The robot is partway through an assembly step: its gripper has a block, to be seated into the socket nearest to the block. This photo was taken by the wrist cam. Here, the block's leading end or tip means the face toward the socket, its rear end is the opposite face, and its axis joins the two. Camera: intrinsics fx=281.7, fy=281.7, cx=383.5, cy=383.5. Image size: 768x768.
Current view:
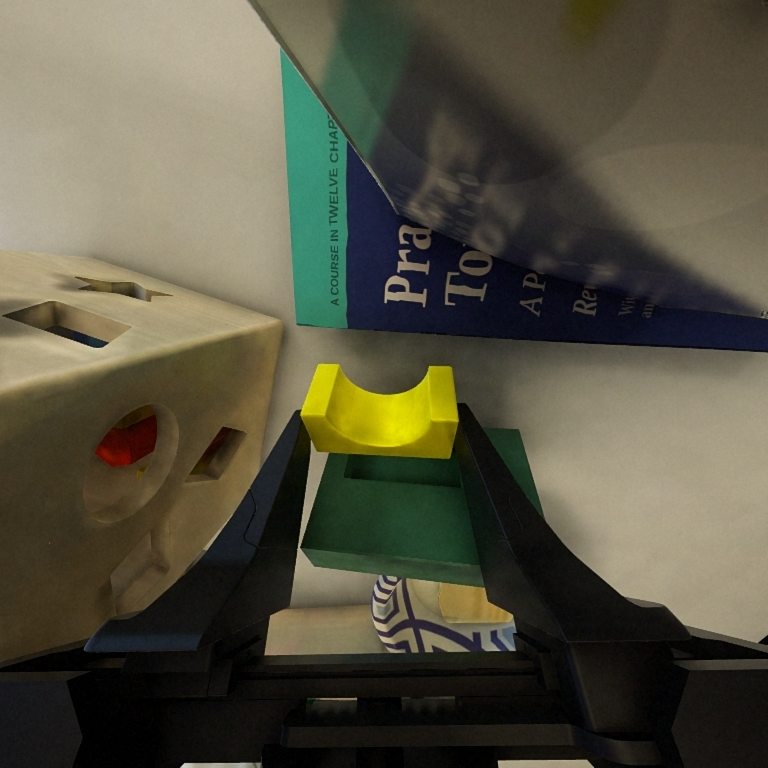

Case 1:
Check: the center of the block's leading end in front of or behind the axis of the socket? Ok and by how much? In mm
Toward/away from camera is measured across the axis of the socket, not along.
In front, 0.7 mm
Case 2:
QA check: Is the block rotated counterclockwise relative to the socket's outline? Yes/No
Yes
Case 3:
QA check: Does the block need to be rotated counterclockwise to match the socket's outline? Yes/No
No
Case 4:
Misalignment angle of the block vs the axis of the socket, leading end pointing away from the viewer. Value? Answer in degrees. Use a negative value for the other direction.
4
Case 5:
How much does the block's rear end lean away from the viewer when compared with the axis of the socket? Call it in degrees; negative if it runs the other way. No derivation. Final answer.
-4
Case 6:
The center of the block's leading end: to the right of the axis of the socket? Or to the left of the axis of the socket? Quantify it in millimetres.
Left, 9.9 mm
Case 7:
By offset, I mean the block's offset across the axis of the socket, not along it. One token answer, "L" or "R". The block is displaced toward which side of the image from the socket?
L
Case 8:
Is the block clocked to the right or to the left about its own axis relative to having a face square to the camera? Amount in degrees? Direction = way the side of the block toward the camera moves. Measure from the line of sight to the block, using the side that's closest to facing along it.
Left, 9 deg
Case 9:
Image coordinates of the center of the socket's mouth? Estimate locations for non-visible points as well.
(405, 455)
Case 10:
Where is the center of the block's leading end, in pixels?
(384, 428)
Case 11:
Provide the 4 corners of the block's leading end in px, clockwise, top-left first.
(329, 402), (445, 406), (450, 459), (315, 453)
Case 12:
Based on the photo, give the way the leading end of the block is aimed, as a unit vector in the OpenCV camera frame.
[0.05, 0.69, 0.72]
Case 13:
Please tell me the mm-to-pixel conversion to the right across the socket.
1.9
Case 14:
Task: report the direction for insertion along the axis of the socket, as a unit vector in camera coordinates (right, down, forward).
[0.06, 0.74, 0.67]
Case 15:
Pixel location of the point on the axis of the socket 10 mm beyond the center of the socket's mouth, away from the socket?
(405, 444)
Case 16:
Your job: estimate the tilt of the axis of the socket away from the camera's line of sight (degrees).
33 deg
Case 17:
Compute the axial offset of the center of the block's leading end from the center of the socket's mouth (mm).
24.7 mm
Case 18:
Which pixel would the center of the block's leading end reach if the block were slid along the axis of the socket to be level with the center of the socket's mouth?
(386, 457)
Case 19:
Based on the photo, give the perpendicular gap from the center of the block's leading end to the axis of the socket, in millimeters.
9.9 mm
